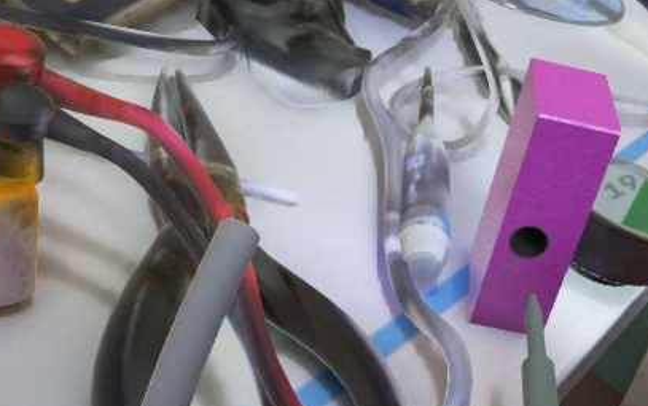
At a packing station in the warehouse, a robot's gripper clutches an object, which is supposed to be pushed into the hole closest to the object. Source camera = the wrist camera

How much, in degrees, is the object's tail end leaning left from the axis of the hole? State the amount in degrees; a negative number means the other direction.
0
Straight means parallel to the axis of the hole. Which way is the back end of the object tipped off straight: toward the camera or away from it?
The back end is tipped toward the camera.
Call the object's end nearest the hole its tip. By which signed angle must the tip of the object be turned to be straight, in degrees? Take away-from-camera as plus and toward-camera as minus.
-3°
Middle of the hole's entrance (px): (528, 242)
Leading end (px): (532, 295)
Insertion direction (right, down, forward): [0.00, -0.55, 0.84]
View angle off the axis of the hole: 36°
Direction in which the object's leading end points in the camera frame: [0.02, -0.50, 0.87]
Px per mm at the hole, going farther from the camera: 3.0
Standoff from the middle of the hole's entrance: 0.0222 m
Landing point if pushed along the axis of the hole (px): (527, 242)
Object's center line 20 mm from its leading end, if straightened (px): (537, 350)
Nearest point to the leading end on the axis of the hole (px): (533, 295)
